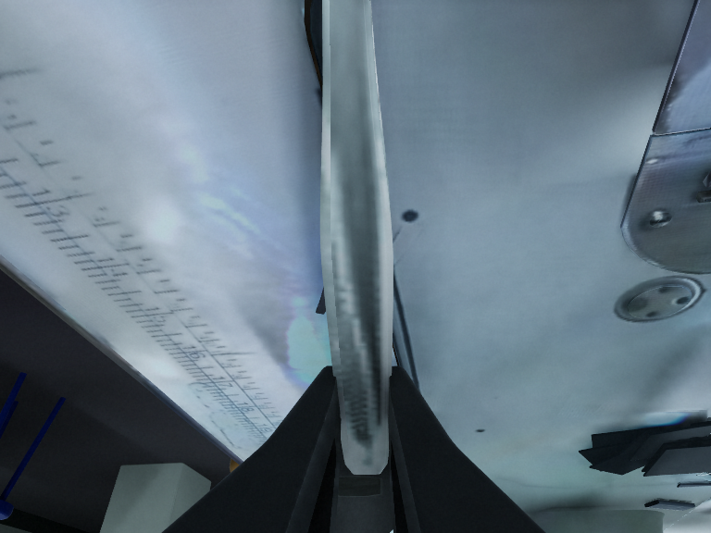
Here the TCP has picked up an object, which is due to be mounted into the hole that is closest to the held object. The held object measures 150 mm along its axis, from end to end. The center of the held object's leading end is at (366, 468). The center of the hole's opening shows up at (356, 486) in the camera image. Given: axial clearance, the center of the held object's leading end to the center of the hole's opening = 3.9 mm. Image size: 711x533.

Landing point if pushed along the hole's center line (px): (366, 465)

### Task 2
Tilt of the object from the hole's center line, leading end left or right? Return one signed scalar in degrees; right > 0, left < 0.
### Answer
+1

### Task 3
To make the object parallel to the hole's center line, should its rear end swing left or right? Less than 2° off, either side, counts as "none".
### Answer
none
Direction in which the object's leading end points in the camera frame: [0.03, 0.74, 0.67]

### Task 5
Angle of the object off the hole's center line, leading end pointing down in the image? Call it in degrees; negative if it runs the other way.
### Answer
+35

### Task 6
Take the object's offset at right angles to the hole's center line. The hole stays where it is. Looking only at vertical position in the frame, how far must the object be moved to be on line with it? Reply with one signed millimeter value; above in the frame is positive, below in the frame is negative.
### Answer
-5.2 mm

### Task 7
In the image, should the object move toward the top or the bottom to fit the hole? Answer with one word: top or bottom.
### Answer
bottom
